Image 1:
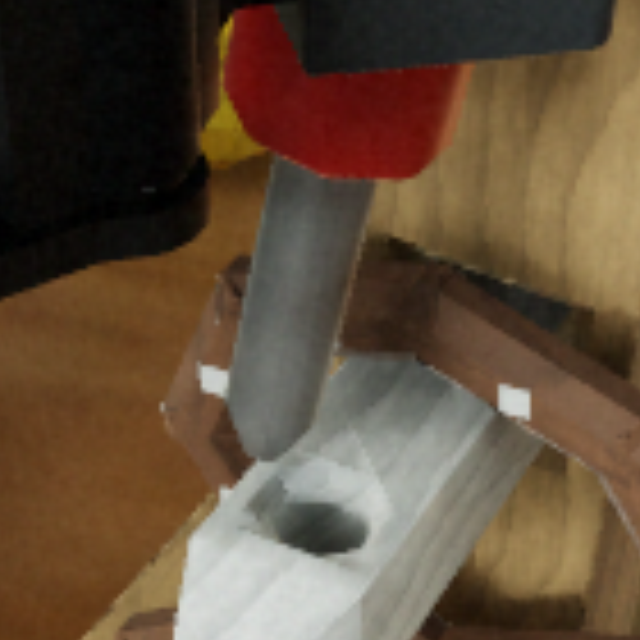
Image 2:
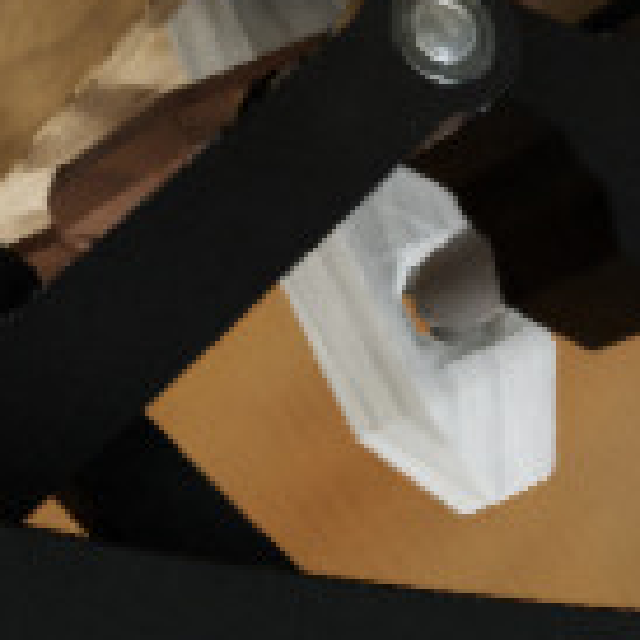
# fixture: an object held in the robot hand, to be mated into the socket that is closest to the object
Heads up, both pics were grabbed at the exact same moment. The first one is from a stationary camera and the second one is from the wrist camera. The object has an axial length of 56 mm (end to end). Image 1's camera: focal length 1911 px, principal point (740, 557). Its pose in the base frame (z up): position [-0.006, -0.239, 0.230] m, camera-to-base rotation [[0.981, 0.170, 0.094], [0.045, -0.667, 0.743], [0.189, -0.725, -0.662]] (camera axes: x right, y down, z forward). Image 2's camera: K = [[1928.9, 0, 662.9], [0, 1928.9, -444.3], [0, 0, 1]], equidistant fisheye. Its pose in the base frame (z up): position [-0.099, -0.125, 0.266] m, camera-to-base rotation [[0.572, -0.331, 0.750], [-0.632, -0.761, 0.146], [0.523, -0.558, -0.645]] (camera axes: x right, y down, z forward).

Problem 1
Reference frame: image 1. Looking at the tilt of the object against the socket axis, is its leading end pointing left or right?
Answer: Left

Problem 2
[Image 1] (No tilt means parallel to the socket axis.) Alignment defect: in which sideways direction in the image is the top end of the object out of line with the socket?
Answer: Right

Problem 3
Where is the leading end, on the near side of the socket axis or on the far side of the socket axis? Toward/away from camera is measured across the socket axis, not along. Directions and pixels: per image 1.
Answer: Far side

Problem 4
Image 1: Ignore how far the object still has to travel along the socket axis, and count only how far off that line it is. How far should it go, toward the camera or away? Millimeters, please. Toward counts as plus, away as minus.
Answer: +2 mm

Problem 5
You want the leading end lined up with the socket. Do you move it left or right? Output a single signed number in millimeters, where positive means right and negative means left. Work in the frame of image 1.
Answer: 4
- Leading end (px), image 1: (262, 452)
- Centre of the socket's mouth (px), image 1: (323, 508)
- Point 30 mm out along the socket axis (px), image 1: (346, 140)
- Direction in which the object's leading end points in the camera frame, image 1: [-0.32, 0.71, 0.62]
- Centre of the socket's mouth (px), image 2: (452, 294)
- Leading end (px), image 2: (426, 309)
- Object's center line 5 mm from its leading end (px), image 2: (461, 284)
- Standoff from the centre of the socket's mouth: 4 mm
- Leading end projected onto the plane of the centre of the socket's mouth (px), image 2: (406, 320)
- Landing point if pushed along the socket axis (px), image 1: (261, 490)
